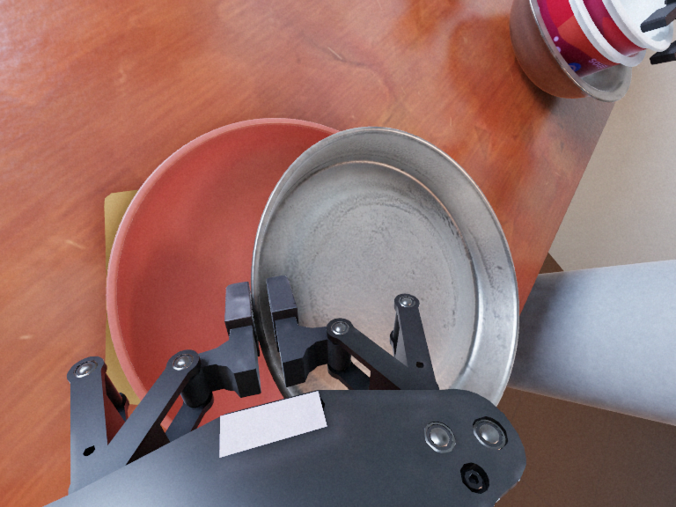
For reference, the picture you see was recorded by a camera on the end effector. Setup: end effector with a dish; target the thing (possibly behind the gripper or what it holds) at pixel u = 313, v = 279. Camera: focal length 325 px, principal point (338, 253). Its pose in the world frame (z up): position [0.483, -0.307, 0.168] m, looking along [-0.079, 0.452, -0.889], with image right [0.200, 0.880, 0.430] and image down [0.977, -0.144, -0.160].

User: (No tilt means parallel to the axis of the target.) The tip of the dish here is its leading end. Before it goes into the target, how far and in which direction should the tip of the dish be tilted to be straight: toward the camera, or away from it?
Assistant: 4° away from the camera

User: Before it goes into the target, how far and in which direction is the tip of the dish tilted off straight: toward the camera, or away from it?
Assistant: 4° toward the camera

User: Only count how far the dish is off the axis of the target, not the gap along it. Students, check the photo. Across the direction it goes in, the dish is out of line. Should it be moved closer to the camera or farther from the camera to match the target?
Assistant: Closer

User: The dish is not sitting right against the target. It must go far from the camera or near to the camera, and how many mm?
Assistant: Near to the camera, by 34.0 mm.

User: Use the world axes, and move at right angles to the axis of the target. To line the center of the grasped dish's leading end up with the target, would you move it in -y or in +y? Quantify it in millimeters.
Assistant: 33.7 mm -y

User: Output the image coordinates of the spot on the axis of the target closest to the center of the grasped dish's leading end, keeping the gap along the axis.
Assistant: (318, 278)

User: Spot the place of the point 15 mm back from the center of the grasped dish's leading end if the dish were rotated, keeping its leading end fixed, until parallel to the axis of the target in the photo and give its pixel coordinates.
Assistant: (406, 284)

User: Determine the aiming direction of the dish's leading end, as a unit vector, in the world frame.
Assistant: [0.01, -0.06, -1.00]

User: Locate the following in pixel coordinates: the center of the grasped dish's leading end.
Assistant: (386, 286)

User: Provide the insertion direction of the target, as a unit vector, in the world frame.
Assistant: [0.00, 0.00, -1.00]

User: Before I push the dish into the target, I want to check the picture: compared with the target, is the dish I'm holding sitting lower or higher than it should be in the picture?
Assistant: lower

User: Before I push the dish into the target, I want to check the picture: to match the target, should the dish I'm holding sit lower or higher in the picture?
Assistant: higher

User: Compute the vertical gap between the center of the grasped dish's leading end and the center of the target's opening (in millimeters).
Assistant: 6.6

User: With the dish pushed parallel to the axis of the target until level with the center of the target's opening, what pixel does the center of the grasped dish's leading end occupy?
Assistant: (379, 287)

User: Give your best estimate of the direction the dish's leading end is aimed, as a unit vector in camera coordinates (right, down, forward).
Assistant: [-0.48, 0.18, 0.86]

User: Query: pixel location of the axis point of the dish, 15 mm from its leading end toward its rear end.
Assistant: (407, 283)

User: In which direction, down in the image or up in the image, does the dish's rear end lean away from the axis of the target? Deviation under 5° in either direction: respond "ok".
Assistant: ok
